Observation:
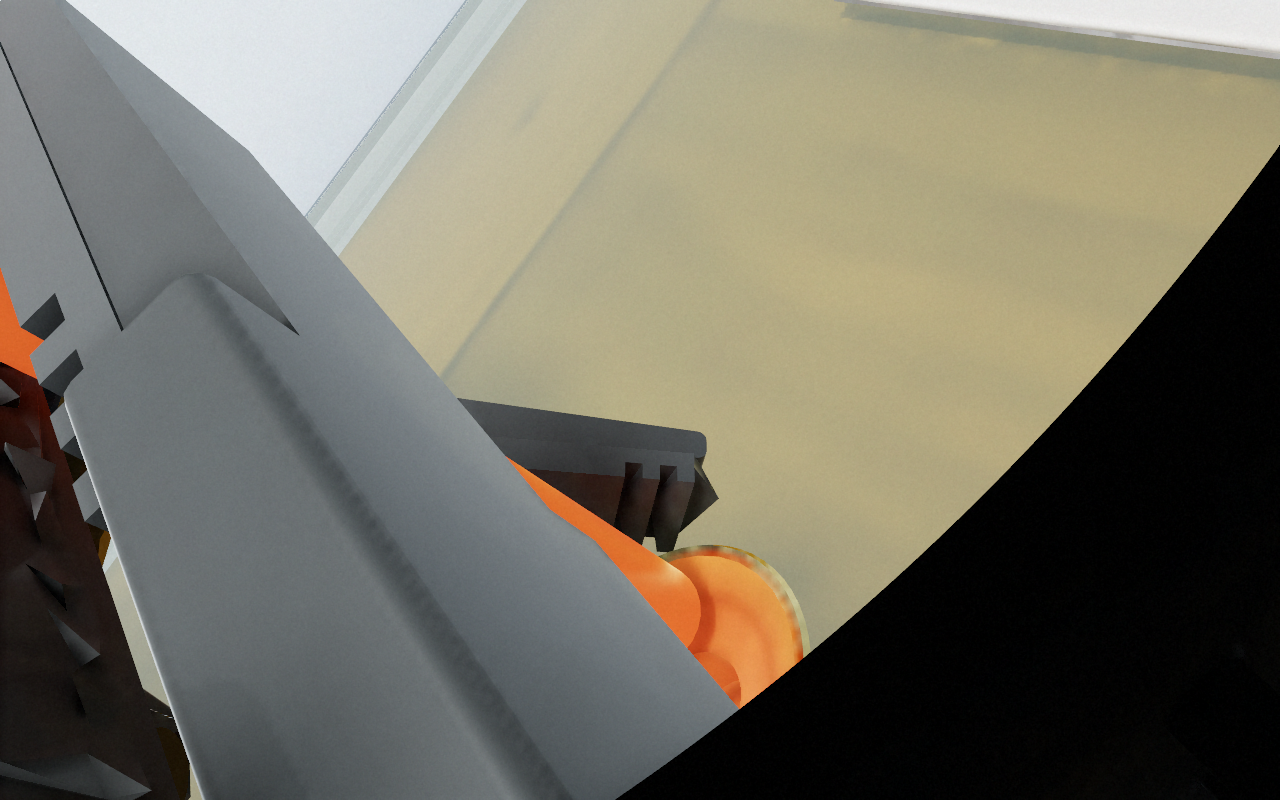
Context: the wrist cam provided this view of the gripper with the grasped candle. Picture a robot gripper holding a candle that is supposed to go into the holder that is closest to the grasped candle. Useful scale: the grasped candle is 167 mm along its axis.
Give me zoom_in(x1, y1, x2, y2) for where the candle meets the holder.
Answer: zoom_in(360, 300, 860, 800)
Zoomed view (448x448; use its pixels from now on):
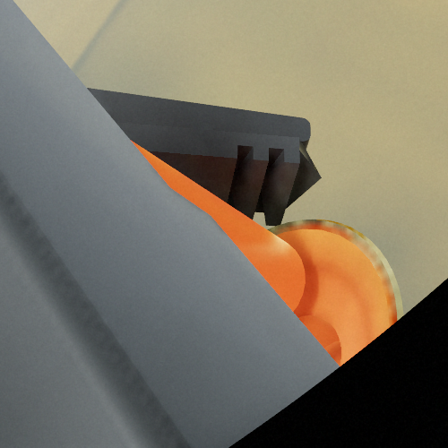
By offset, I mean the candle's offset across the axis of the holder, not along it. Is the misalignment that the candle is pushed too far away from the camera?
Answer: Yes
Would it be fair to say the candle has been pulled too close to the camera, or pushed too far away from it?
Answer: pushed
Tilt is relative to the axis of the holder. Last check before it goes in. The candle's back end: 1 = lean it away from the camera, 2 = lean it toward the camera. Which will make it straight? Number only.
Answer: 1
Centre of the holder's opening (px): (276, 349)
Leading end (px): (265, 284)
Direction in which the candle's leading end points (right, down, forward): [0.43, 0.38, 0.82]
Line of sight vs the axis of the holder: 42 degrees
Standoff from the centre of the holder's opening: 1.9 mm
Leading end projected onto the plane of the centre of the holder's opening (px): (274, 290)
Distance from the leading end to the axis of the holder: 8.0 mm
